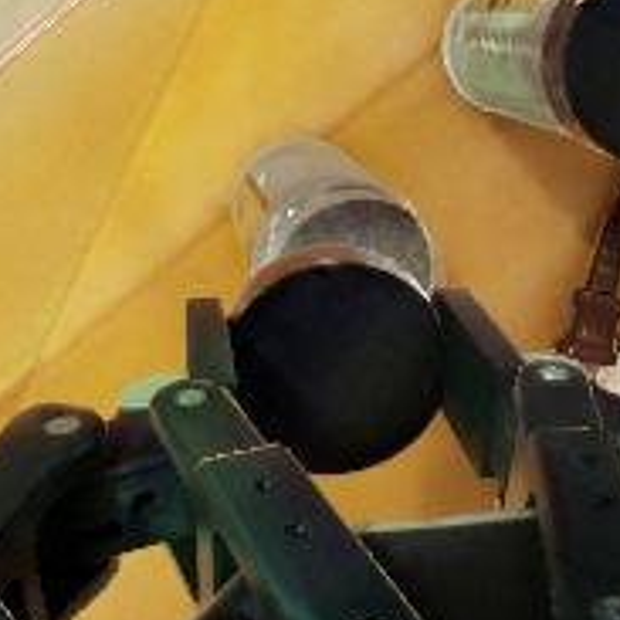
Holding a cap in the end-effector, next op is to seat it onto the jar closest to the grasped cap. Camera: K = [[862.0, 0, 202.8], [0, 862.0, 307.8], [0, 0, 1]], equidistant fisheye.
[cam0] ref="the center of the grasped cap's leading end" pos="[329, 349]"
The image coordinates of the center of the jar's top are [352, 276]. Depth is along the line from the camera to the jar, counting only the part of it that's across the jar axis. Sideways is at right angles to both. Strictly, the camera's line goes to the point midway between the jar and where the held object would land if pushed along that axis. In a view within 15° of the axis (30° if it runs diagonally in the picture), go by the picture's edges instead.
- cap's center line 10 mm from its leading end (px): [335, 369]
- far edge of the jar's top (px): [390, 341]
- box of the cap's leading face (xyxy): [219, 243, 435, 445]
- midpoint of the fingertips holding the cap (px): [327, 335]
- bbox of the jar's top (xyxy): [272, 197, 430, 352]
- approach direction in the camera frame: [-0.05, -0.32, 0.94]
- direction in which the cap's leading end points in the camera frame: [0.01, -0.35, 0.94]
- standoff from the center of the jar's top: 21.8 mm
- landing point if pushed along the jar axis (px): [311, 313]
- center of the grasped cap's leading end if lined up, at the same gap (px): [375, 308]
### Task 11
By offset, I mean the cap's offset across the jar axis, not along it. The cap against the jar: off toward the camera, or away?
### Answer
away
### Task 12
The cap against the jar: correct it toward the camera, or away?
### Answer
toward the camera
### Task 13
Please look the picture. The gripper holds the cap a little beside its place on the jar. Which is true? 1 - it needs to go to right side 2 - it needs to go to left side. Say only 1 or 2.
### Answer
1
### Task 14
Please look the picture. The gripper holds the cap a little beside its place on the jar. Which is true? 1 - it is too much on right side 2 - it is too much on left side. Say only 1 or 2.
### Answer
2
